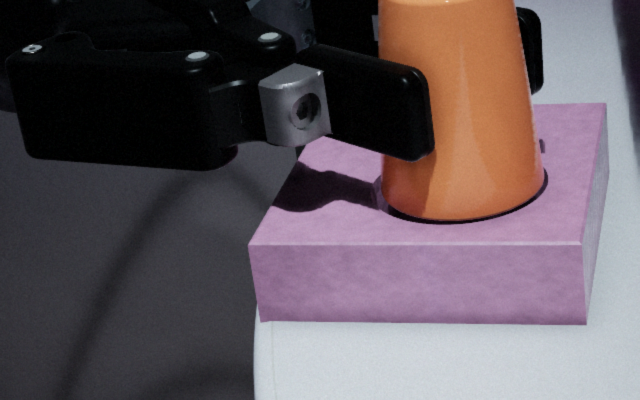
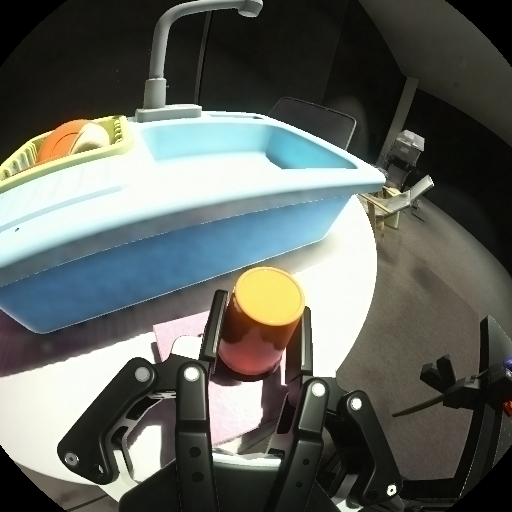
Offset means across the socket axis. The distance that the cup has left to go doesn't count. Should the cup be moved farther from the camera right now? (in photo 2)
No
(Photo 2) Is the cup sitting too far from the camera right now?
Yes
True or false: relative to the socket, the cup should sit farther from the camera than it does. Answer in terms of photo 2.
False
